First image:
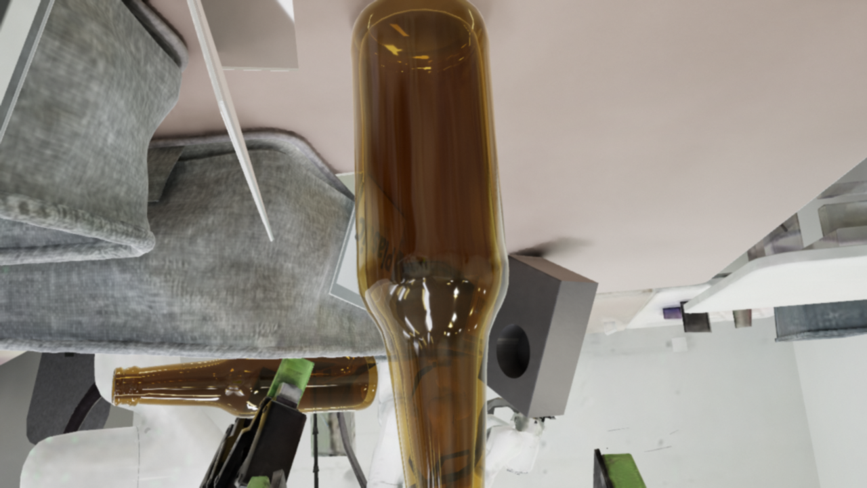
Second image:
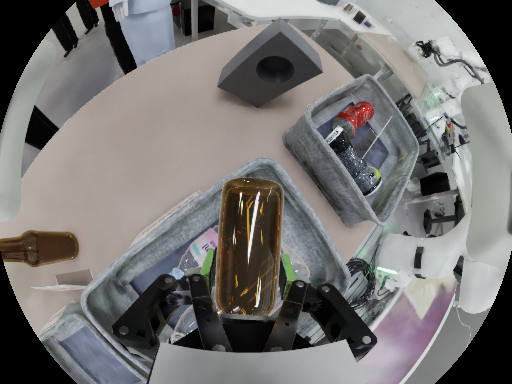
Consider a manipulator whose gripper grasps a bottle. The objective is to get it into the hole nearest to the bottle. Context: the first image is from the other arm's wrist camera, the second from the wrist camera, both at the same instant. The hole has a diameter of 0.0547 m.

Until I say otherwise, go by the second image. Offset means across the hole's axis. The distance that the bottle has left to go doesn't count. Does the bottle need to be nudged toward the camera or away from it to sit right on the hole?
Away from it
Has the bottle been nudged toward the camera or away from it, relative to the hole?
Toward it
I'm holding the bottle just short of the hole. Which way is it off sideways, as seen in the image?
Left.
